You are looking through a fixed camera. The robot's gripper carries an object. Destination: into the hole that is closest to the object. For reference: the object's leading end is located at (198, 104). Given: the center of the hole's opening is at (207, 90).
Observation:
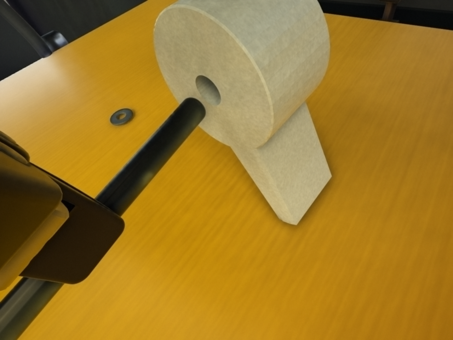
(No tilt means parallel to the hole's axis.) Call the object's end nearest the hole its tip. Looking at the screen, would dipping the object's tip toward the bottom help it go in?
Yes
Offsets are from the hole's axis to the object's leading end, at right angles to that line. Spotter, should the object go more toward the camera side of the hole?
Yes
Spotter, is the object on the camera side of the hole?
No
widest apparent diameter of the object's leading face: 25 px
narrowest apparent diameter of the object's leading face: 11 px
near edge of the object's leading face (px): (202, 100)
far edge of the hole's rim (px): (201, 96)
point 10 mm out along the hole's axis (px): (189, 106)
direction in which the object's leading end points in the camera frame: [0.56, -0.76, 0.33]
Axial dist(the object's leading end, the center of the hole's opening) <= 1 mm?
no
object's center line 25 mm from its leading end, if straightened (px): (149, 145)
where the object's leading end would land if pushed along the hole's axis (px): (208, 96)
